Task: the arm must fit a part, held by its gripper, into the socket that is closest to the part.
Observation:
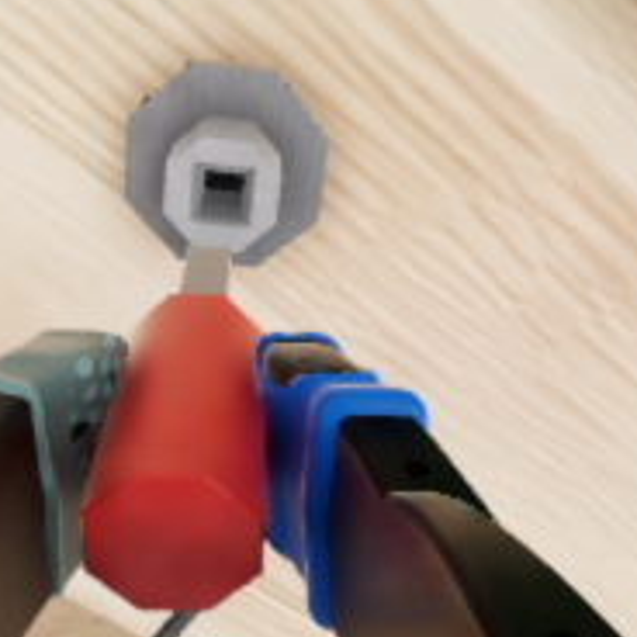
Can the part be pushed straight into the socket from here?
No. Roll the part 5° clockwise, as seen from its rear end. Move the part 3 mm closer to the camera. Then push it straight in.
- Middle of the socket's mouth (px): (221, 195)
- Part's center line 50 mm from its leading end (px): (191, 407)
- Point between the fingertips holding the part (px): (196, 371)
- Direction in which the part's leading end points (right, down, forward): [-0.04, -0.48, 0.88]
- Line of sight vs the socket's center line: 17°
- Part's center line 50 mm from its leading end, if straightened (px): (188, 399)
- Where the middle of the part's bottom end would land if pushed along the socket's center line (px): (218, 210)
